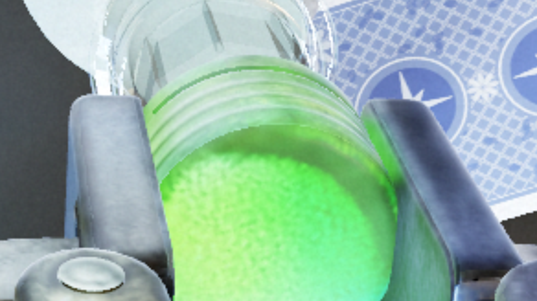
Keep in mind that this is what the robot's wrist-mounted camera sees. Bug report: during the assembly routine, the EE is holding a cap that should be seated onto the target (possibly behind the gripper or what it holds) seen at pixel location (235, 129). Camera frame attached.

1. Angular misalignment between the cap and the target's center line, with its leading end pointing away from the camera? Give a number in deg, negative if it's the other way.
-1
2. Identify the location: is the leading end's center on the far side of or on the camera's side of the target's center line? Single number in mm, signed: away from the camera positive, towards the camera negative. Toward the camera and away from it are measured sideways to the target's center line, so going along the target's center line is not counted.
2.0
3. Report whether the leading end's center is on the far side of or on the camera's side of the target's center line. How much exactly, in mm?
2.0 mm to the far side
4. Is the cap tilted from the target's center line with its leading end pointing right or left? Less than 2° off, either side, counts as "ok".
ok
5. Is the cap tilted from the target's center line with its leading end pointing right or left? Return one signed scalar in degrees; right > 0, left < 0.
-1
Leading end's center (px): (244,168)
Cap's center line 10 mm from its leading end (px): (259,211)
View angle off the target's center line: 24°
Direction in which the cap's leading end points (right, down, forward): [-0.01, -0.36, 0.93]
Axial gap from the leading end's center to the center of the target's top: 5.5 mm
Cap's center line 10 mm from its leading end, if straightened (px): (257,210)
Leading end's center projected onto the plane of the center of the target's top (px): (237,147)
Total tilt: 1°
